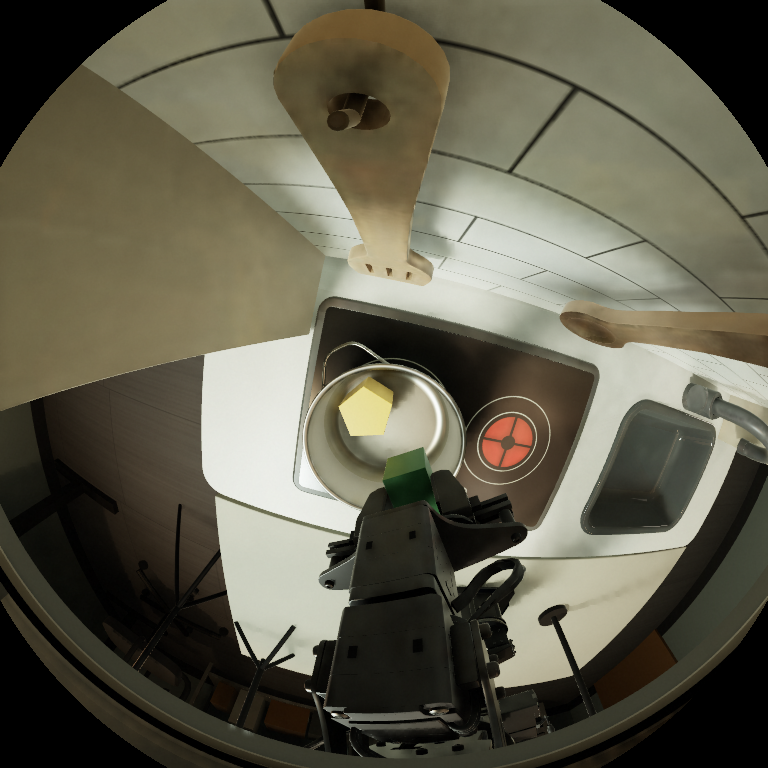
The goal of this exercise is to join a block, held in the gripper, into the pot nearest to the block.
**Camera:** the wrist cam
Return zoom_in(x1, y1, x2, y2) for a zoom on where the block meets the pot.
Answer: zoom_in(220, 260, 540, 580)
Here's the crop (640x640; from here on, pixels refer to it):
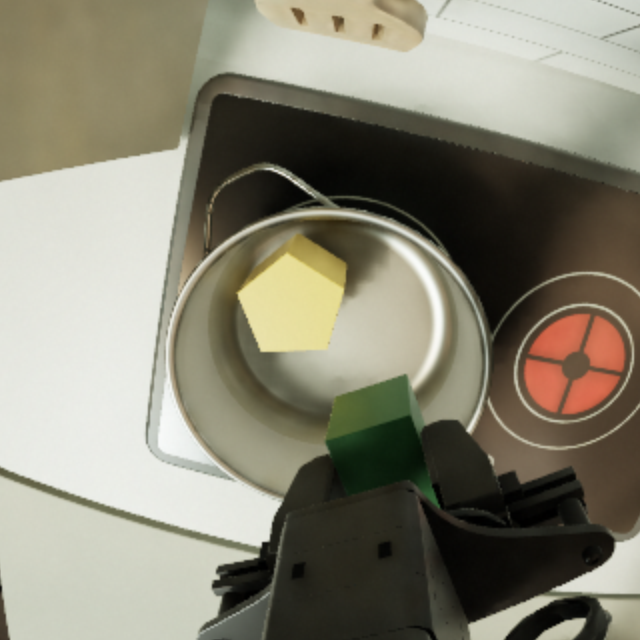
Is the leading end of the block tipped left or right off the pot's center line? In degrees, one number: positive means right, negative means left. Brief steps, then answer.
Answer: Leading end at [389, 433]
30 mm back along its center line: [389, 474]
If it were straight, that would be at [392, 480]
The difference has a component of 3.9 px left
At about 3.29 px/mm, that's 3.9 / 3.29 = 1.2 mm
Its back end leans asin(1.2 / 30) = 2° that way, so its leading end points right
Answer: 2
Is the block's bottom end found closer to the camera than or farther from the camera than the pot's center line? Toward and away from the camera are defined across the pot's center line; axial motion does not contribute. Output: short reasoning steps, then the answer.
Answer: Leading end at [389, 433], pot at [327, 374]
Gap along the axis ≈ 13.3 mm
Pushed straight in, it lands at [387, 416]
Its miss has a component of 41.1 px farther from the camera
Scale that way ≈ 2.46 px/mm
Offset = 41.1 / 2.46 = 16.7 mm
Answer: Farther
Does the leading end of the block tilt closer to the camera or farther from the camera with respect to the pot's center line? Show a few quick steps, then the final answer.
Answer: Leading end at [389, 433]
30 mm back along its center line: [389, 474]
If it were straight, that would be at [392, 480]
The difference has a component of 6.5 px closer to the camera
At about 2.69 px/mm, that's 6.5 / 2.69 = 2.4 mm
Its back end leans asin(2.4 / 30) = 5° that way, so its leading end points farther from the camera
Answer: Farther
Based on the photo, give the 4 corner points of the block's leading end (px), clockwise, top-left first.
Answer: [334, 396], [406, 372], [441, 467], [371, 489]
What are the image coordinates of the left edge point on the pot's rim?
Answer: [173, 368]
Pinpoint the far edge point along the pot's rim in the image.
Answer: [327, 503]
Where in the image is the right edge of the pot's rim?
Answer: [485, 374]
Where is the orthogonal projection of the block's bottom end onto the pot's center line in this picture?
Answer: [325, 389]
